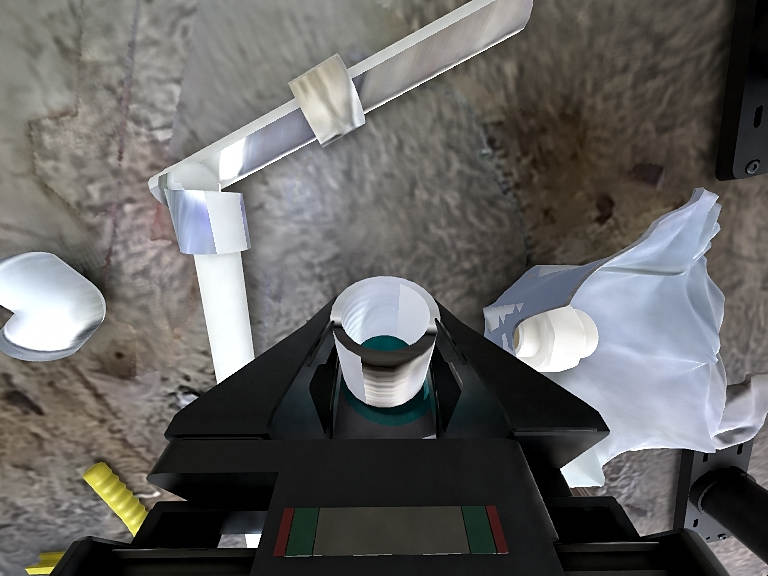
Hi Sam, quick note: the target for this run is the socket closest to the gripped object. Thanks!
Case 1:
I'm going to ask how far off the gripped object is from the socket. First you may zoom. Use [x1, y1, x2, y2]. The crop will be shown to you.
[280, 310, 450, 480]
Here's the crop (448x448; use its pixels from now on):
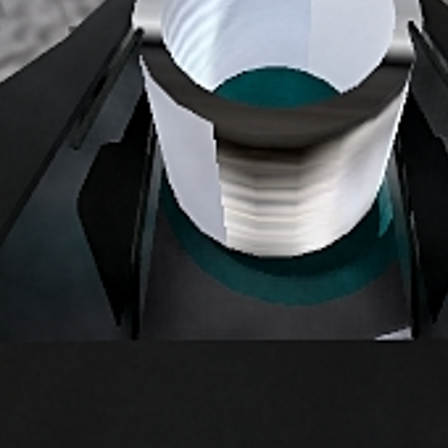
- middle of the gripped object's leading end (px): (275, 141)
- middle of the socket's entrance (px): (290, 157)
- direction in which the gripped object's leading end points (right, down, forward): [-0.01, 0.72, 0.69]
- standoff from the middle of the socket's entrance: 6.6 mm
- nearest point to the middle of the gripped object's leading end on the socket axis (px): (293, 142)
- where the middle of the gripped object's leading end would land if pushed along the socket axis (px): (273, 156)

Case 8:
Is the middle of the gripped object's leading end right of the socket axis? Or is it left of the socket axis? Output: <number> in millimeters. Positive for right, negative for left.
-3.6

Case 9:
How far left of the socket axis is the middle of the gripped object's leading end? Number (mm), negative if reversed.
3.6

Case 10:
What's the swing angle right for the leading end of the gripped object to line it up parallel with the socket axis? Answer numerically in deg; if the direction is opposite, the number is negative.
-3

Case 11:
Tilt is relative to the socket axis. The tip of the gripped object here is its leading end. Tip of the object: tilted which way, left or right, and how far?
3° to the right
